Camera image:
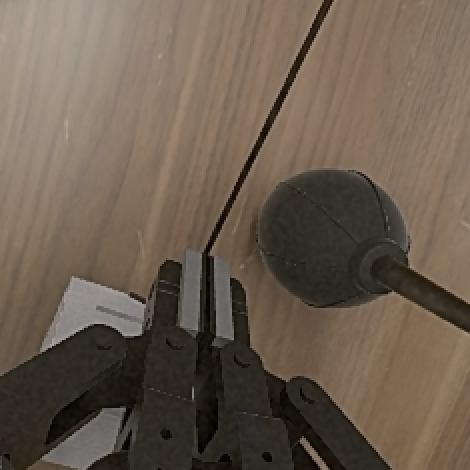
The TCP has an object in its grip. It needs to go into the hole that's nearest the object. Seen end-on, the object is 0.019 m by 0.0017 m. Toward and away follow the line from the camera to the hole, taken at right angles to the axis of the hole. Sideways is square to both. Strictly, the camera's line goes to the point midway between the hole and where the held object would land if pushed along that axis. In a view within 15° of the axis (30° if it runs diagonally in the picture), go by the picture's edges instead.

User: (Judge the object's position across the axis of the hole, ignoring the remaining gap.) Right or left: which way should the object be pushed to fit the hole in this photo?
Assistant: It should be pushed to the left.

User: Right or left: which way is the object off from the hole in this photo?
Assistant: It's off to the right.

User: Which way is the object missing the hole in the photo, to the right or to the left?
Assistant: It's missing it to the right.

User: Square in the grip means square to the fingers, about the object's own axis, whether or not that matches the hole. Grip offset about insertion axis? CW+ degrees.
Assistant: +15°

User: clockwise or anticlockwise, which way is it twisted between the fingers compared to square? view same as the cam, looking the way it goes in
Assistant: clockwise

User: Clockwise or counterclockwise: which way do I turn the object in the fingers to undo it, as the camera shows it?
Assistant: counterclockwise

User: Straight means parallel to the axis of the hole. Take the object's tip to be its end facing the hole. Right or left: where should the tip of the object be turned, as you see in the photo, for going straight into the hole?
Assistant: left

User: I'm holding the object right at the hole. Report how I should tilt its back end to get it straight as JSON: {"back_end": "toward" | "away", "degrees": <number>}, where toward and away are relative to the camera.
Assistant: {"back_end": "toward", "degrees": 4}

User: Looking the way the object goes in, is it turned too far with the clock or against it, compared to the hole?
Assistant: With it

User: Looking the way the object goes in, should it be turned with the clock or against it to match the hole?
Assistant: Against it
